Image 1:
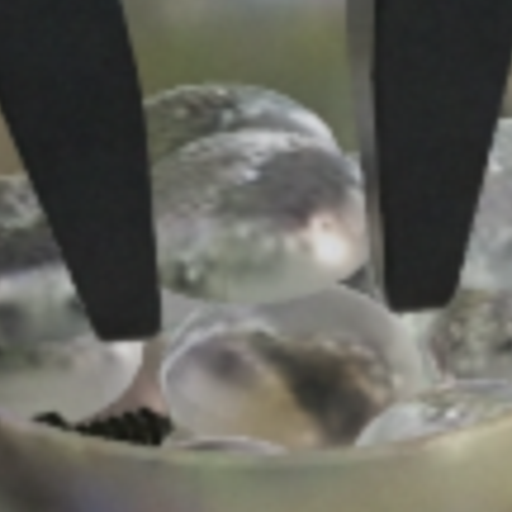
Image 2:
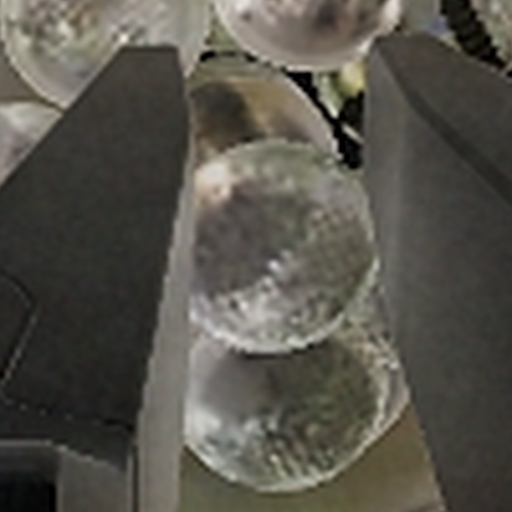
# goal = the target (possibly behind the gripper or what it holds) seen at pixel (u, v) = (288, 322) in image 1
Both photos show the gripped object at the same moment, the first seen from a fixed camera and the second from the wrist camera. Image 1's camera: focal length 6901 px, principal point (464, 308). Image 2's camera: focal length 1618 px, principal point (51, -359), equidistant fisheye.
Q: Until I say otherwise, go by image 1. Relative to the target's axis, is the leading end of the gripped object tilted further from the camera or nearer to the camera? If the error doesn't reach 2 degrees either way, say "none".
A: none
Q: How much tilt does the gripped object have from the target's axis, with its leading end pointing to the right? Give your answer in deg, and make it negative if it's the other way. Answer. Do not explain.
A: 0.8
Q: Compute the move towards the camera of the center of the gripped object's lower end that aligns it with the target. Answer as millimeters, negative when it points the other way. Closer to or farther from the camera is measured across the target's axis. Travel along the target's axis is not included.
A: 3.2
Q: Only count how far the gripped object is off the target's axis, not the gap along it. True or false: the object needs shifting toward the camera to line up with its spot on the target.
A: True
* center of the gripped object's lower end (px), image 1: (253, 234)
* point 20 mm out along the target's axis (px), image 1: (274, 35)
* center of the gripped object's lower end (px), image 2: (269, 244)
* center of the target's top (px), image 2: (241, 187)
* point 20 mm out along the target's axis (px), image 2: (270, 256)
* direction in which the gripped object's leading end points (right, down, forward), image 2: [0.01, 0.12, 0.99]
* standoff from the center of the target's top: 4.3 mm
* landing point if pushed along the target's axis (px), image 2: (263, 230)
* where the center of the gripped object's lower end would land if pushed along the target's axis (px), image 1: (256, 294)
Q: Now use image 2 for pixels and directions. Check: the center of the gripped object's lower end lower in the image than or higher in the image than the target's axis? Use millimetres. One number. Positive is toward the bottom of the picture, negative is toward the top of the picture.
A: 3.3
